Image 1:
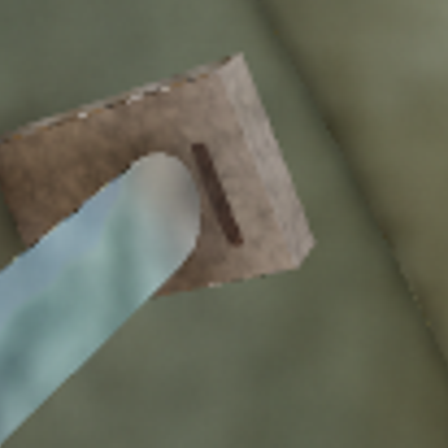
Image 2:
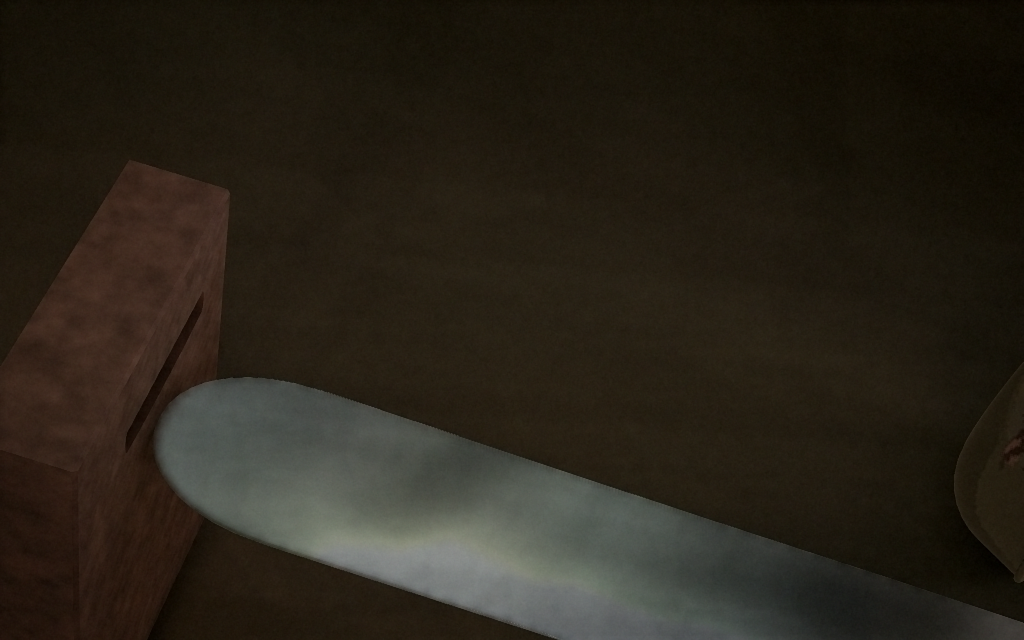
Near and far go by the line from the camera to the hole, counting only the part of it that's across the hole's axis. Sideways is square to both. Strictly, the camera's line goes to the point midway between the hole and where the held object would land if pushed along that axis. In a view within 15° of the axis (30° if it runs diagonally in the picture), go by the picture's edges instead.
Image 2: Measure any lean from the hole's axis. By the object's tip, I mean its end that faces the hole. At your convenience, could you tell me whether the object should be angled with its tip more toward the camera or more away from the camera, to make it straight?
Away
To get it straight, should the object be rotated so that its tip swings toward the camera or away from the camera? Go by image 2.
Away from the camera
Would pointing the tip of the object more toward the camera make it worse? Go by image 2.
Yes
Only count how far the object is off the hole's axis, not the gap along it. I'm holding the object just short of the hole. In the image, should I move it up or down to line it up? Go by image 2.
up
